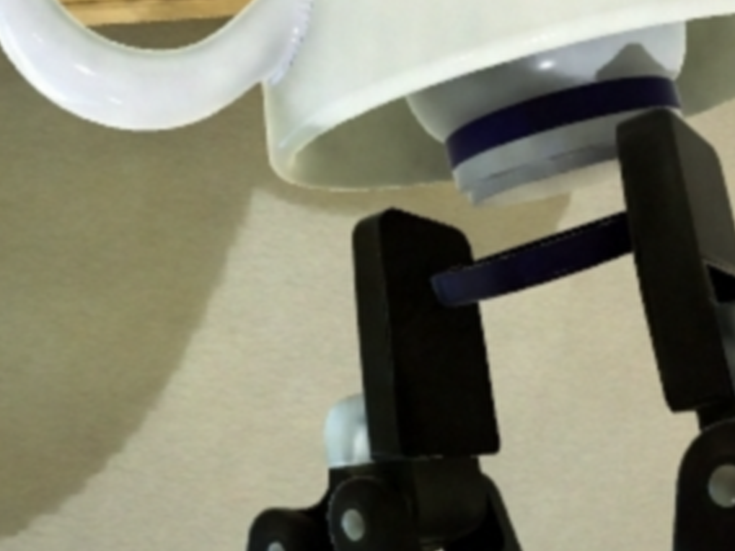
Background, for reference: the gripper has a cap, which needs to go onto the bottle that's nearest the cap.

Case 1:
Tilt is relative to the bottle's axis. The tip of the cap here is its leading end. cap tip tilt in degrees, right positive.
-4
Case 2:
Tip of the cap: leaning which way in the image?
Left
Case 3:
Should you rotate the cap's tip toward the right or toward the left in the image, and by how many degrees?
Toward the right, 4°
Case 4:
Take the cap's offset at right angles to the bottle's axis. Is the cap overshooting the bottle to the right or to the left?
left
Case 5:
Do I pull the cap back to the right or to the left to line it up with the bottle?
right
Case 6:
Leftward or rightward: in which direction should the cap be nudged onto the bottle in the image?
Rightward
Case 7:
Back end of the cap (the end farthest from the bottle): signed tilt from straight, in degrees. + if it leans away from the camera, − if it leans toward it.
3°
